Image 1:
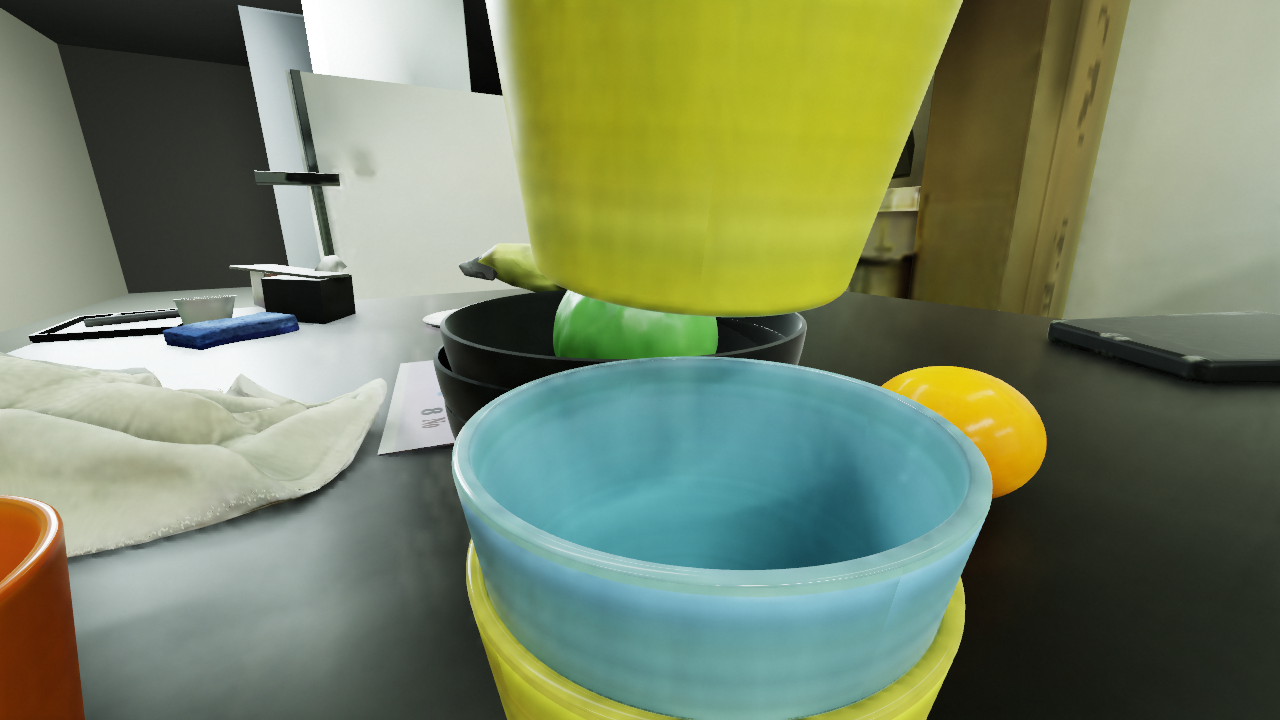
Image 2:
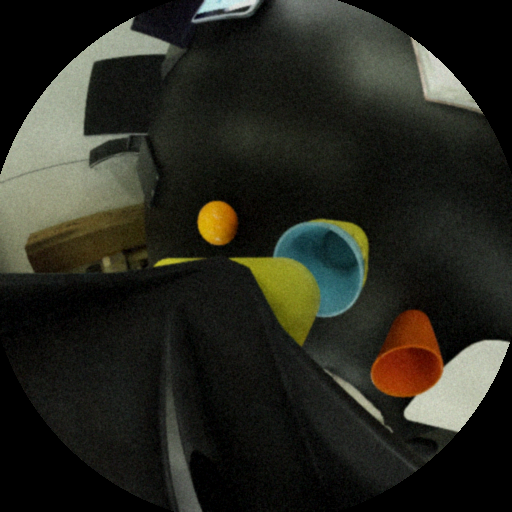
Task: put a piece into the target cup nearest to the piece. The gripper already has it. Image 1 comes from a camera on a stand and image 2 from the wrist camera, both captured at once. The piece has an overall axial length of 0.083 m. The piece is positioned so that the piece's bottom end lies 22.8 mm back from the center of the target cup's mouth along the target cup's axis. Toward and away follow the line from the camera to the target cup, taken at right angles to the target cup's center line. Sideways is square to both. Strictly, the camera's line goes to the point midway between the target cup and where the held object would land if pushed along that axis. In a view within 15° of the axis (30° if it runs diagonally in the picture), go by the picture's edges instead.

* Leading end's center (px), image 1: (687, 269)
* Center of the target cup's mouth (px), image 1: (703, 418)
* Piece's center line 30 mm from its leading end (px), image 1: (705, 82)
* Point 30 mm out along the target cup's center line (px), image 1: (708, 229)
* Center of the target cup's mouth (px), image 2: (313, 273)
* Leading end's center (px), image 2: (285, 294)
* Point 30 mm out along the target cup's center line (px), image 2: (293, 289)
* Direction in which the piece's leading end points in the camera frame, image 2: [0.60, -0.14, 0.79]
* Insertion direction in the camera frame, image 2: [0.67, -0.27, 0.70]
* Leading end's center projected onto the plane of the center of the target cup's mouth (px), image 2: (300, 282)
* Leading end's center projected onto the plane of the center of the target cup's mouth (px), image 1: (685, 388)
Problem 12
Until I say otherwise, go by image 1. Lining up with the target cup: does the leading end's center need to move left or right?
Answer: Right
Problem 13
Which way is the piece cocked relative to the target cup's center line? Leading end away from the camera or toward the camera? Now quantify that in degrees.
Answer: Away, 9°
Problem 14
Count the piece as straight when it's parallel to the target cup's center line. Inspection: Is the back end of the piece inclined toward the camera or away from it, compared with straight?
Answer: The back end is inclined 9° toward the camera.
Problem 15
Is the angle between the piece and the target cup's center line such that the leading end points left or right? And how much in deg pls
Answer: Left, 5°
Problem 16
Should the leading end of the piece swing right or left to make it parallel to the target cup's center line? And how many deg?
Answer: Right, 5°
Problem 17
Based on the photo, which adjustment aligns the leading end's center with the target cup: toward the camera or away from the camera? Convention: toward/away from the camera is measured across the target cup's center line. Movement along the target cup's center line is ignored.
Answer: Toward
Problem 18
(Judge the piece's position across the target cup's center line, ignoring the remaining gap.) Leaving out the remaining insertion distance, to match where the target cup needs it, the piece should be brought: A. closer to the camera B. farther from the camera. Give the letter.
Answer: A
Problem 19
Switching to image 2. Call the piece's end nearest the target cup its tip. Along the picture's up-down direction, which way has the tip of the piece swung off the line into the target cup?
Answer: Downward
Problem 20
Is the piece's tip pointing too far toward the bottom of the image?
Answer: Yes
